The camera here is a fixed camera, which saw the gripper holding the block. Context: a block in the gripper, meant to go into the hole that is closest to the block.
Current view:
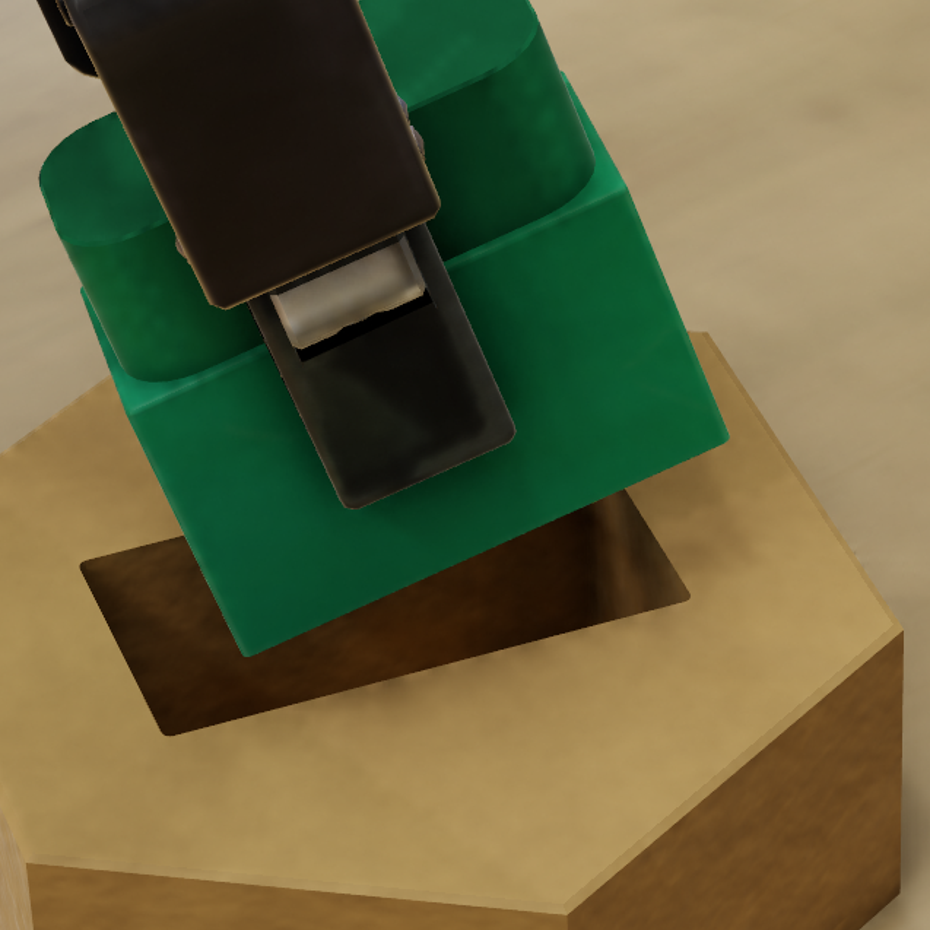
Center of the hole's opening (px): (382, 580)
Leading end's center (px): (457, 484)
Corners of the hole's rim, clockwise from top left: (76, 562), (589, 431), (693, 599), (164, 738)
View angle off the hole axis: 50°
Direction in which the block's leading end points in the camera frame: [0.36, 0.75, 0.56]
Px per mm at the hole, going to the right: 8.3
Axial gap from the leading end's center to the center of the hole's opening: 13.5 mm
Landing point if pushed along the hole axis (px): (461, 571)
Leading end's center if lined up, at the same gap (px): (377, 493)
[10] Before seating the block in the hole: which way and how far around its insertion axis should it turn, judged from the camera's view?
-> counterclockwise 5°
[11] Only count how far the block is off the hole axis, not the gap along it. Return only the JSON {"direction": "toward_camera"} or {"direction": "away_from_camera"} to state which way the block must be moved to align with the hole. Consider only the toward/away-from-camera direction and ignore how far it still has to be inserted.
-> {"direction": "toward_camera"}
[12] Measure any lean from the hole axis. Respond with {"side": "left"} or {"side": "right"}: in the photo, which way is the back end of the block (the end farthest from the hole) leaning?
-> {"side": "left"}
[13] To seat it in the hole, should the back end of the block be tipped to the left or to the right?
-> right
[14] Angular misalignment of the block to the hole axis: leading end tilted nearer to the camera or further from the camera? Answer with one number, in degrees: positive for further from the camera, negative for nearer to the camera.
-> -4
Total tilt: 18°
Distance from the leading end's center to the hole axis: 9.7 mm
